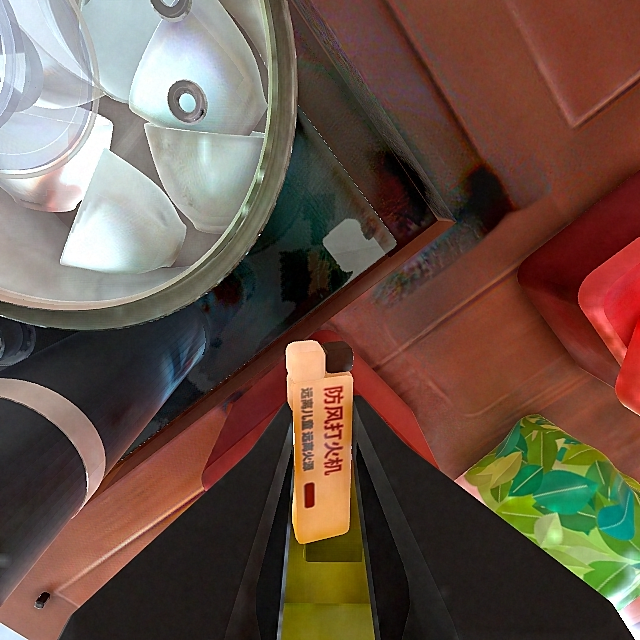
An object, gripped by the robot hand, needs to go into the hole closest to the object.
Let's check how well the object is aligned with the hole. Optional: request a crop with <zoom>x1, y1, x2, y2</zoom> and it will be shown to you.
<zoom>210, 270, 520, 580</zoom>
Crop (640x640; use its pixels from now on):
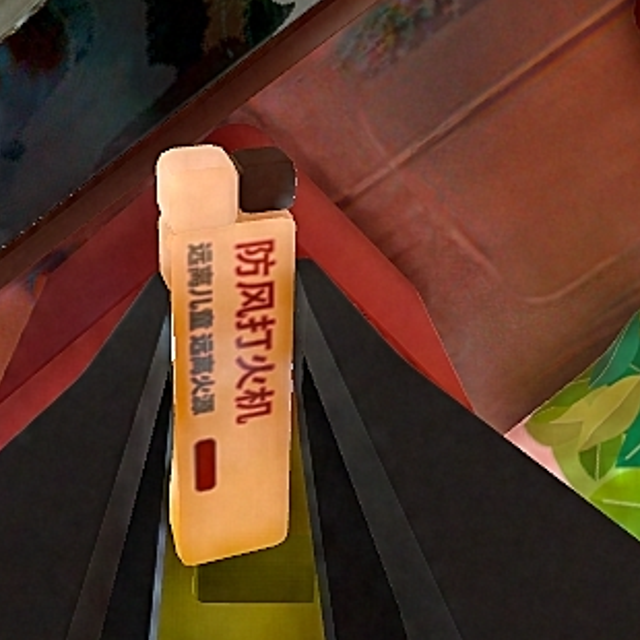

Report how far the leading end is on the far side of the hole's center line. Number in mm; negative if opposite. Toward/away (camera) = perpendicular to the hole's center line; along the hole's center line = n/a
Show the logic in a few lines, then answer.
Leading end at [228, 535], hole at [259, 567]
Gap along the axis ≈ 1.2 mm
Pushed straight in, it lands at [228, 540]
Its miss has a component of 25.2 px away from the camera
Scale that way ≈ 5.27 px/mm
Offset = 25.2 / 5.27 = 4.8 mm
So: 4.8

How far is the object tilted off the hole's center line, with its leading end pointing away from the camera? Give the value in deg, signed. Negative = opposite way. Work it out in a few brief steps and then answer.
Leading end at [228, 535]
50 mm back along its center line: [227, 287]
If it were straight, that would be at [233, 288]
The difference has a component of 0.8 px away from the camera
At about 3.58 px/mm, that's 0.8 / 3.58 = 0.2 mm
Its back end leans asin(0.2 / 50) = 0° that way
So: 0

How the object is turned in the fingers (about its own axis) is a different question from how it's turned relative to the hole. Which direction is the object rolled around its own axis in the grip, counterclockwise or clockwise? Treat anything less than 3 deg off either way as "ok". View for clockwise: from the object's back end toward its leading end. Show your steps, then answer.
Across its leading end, its midline runs from [176, 547] to [279, 523]
Square in the fingers, that would run from [175, 536] to [281, 534]
So it's rolled about 14° counterclockwise
So: counterclockwise

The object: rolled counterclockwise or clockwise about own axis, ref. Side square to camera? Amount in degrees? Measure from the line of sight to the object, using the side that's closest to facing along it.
counterclockwise, 15 deg

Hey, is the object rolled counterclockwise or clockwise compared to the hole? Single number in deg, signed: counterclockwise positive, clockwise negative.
15

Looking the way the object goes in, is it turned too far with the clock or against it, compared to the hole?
Against it

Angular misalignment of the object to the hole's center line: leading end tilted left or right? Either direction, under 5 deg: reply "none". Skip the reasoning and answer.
none

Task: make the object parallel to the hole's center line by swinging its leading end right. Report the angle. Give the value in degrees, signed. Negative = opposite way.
-1

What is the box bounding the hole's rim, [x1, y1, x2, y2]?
[191, 534, 330, 603]

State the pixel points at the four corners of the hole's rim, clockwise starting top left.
[194, 534], [320, 534], [330, 603], [191, 602]

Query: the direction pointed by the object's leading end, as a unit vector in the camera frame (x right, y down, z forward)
[0.01, 0.95, 0.30]
